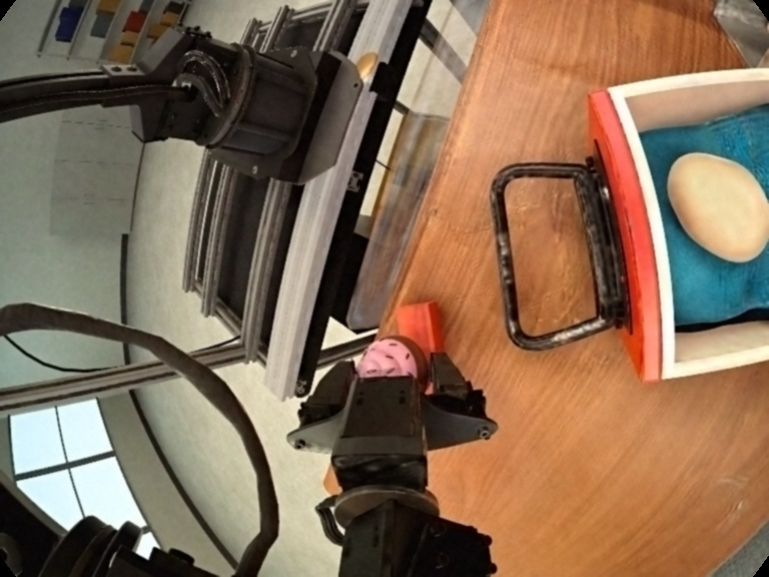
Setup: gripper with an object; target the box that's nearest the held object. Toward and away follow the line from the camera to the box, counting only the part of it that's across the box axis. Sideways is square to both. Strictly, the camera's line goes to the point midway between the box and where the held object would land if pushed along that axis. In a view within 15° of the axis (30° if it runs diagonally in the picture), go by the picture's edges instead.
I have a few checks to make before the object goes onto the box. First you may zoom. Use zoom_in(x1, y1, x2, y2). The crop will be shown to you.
zoom_in(230, 250, 480, 500)
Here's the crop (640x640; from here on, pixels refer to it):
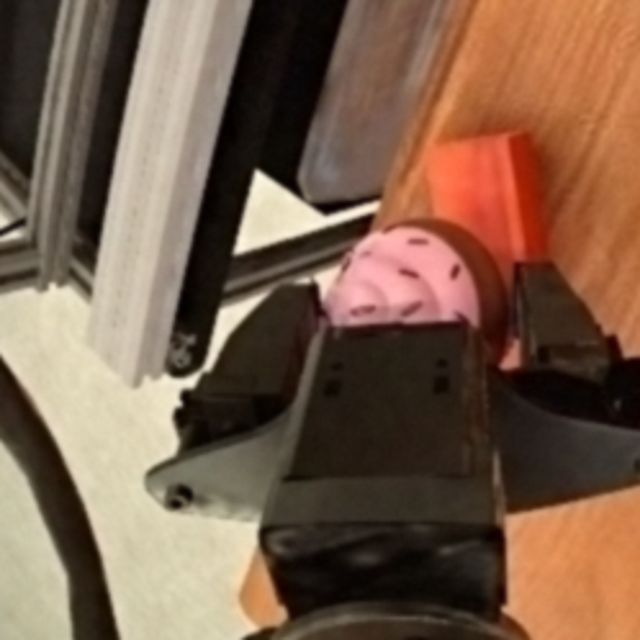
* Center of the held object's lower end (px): (472, 322)
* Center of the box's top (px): (489, 302)
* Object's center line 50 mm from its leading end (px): (349, 306)
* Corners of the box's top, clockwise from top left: (421, 148), (507, 135), (555, 451), (471, 445)
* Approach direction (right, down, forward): [0.57, -0.08, 0.82]
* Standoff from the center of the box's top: 10.7 mm
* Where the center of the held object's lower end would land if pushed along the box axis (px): (491, 310)
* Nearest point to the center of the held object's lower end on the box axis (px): (470, 313)

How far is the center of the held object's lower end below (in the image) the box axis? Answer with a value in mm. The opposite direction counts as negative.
+2.3

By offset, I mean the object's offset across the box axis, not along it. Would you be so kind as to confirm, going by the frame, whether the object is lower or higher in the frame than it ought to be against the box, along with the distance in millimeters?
Lower, 2.3 mm

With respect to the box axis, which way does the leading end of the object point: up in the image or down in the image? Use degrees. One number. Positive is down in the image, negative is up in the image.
+20

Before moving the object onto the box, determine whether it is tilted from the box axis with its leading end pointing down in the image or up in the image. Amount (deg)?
Down, 20°
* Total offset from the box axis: 2.5 mm
